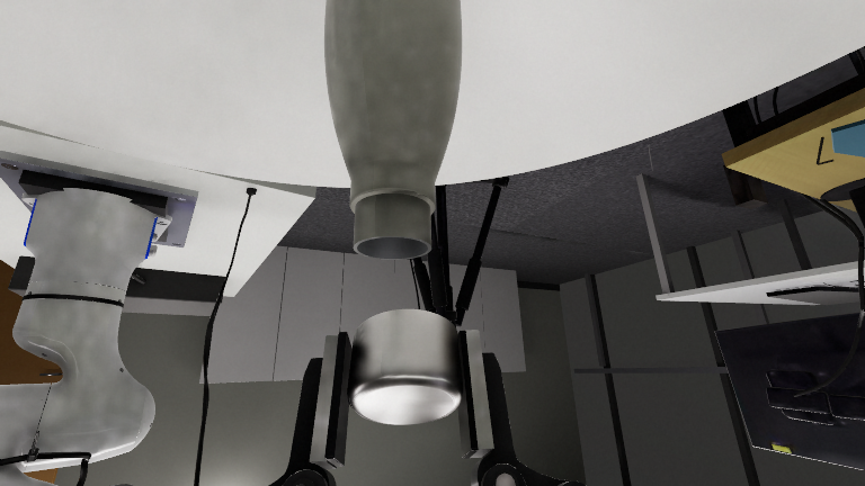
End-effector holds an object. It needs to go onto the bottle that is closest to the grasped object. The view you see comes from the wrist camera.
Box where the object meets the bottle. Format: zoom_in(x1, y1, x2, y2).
zoom_in(250, 160, 520, 430)
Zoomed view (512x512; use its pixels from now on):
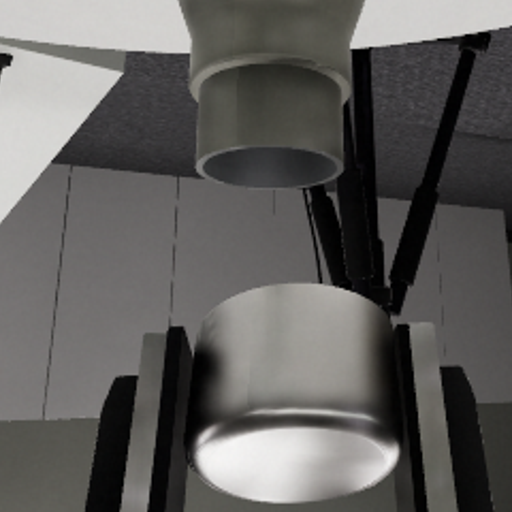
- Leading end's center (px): (296, 335)
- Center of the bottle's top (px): (270, 169)
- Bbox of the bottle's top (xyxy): [196, 144, 343, 190]
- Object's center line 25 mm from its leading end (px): (296, 461)
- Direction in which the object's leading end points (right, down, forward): [-0.05, -0.69, 0.72]
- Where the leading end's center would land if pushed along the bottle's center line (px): (296, 169)
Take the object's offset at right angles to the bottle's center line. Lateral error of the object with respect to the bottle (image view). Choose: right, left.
Right
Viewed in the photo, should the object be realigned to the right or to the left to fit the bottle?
Left
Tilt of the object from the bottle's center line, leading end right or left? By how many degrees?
Right, 0.5°
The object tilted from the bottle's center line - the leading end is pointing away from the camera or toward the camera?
Away
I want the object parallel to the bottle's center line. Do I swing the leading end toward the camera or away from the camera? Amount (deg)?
Toward, 27.5°
